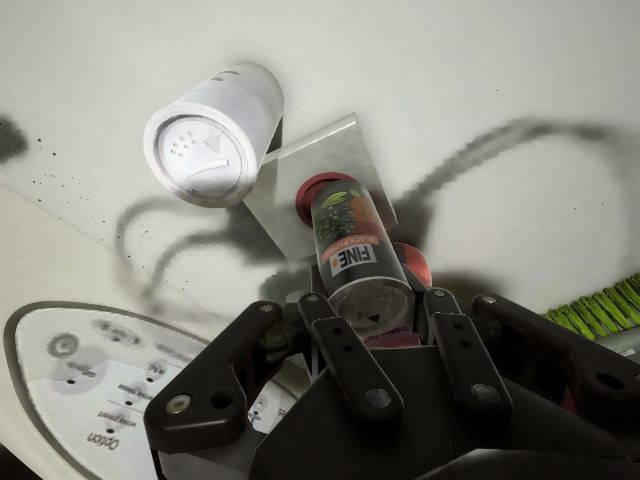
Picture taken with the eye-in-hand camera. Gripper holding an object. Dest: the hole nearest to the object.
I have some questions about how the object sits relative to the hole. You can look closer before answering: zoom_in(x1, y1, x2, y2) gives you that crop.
zoom_in(200, 90, 440, 330)
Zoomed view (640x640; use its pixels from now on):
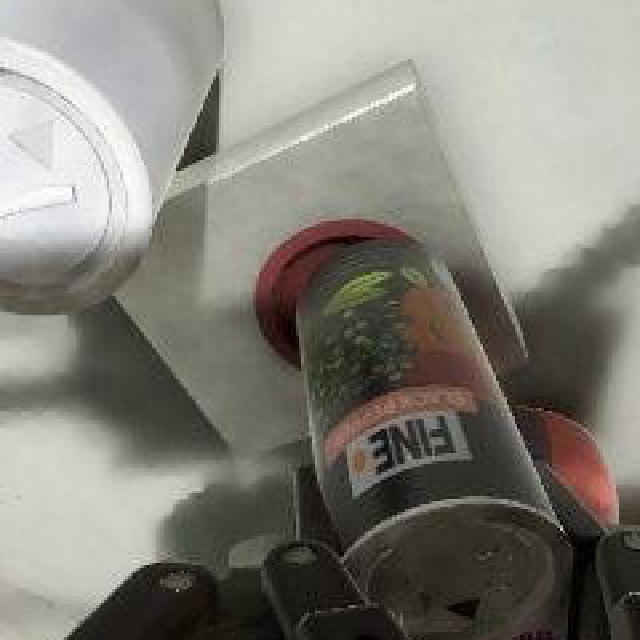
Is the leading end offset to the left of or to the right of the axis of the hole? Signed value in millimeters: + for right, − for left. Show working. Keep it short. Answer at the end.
Leading end at [376, 311], hole at [350, 307]
Gap along the axis ≈ 4.6 mm
Pushed straight in, it lands at [376, 301]
Its miss has a component of 25.5 px right
Scale that way ≈ 3.84 px/mm
Offset = 25.5 / 3.84 = 6.6 mm
=> 6.6
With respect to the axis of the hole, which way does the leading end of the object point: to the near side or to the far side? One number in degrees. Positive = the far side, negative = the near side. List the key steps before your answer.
If it were straight, the object would be seen about 34° from end-on
It's seen about 34° from end-on
Its back end leans 34 - 34 = 0°
=> 0
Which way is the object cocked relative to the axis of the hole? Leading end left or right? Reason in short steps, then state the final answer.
Leading end at [376, 311]
50 mm back along its center line: [412, 443]
If it were straight, that would be at [377, 447]
The difference has a component of 34.7 px right
At about 4.85 px/mm, that's 34.7 / 4.85 = 7.2 mm
Its back end leans asin(7.2 / 50) = 8° that way, so its leading end points left
=> left
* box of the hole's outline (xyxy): [270, 236, 431, 369]
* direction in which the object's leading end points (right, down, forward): [-0.09, -0.63, 0.77]
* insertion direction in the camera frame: [0.05, -0.65, 0.76]
